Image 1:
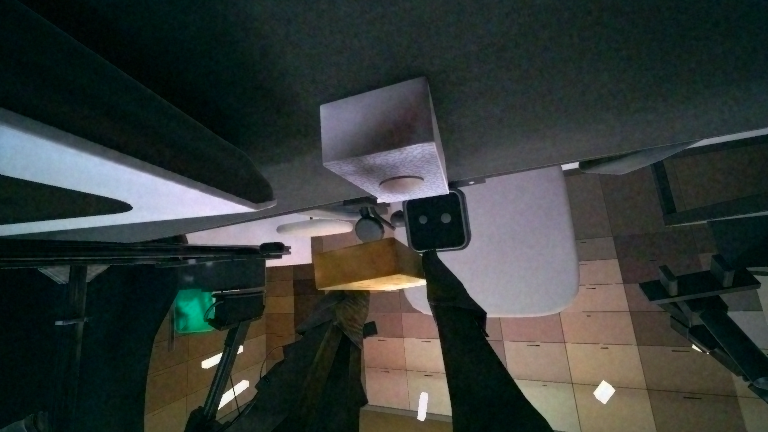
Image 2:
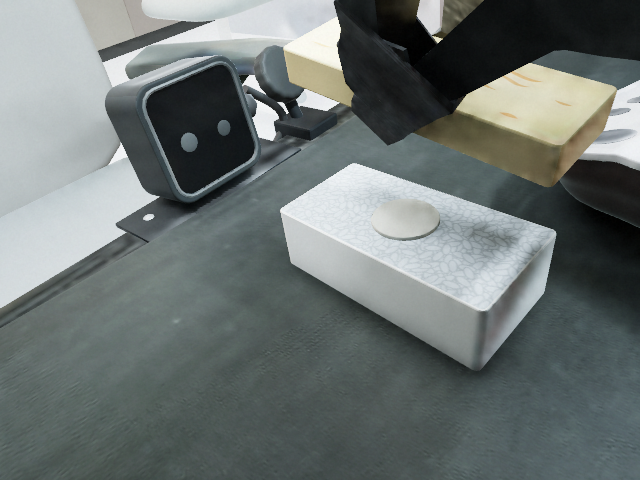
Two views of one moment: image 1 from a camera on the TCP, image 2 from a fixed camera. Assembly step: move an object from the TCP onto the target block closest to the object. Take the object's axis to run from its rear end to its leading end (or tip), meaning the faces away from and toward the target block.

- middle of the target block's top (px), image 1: (401, 185)
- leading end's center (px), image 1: (389, 258)
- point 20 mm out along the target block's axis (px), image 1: (406, 232)
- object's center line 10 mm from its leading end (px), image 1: (393, 283)
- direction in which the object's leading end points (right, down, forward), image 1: [-0.15, -0.94, 0.31]
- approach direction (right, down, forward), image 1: [-0.08, -0.98, 0.17]
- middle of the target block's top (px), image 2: (405, 216)
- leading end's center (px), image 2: (427, 104)
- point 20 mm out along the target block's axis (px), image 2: (403, 152)
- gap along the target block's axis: 30 mm
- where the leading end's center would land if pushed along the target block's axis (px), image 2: (426, 205)
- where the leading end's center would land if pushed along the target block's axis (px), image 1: (383, 187)
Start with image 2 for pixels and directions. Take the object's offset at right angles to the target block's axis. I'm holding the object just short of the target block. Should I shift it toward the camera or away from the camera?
I should shift it toward the camera.
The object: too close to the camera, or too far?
Too far
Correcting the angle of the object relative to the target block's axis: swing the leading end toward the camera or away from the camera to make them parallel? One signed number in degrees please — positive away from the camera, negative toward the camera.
-9
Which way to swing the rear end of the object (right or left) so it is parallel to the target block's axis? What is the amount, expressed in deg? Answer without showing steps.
2° left
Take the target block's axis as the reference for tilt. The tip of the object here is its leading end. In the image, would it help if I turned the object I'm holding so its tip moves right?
Yes
